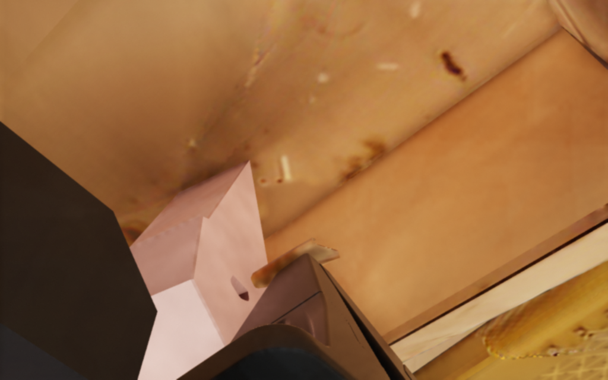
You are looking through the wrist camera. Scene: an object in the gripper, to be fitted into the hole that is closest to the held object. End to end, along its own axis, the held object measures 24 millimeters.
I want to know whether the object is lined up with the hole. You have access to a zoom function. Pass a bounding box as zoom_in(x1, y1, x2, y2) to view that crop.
zoom_in(210, 200, 370, 360)
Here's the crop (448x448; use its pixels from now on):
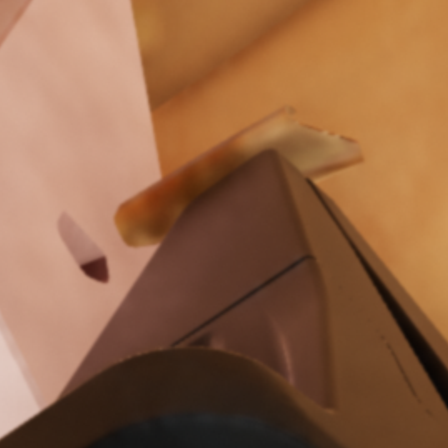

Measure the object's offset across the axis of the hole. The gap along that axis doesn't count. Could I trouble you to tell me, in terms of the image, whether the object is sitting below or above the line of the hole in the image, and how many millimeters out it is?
Above, 0.8 mm

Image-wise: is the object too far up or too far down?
Too far up

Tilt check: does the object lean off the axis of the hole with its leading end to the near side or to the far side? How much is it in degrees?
Near side, 5 degrees

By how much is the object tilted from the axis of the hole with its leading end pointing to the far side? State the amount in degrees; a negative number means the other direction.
-5

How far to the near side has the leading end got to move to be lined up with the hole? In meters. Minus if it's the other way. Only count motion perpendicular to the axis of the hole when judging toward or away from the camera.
-0.0001
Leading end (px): (120, 227)
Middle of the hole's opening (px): (83, 251)
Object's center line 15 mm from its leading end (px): (264, 167)
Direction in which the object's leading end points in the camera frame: [-0.90, 0.40, 0.20]
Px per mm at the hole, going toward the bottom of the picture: 10.7

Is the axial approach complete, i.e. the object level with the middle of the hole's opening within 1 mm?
No
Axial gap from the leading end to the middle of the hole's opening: 0.0044 m
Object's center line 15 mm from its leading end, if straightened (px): (261, 170)
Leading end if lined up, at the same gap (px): (123, 235)
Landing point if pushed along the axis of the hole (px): (80, 244)
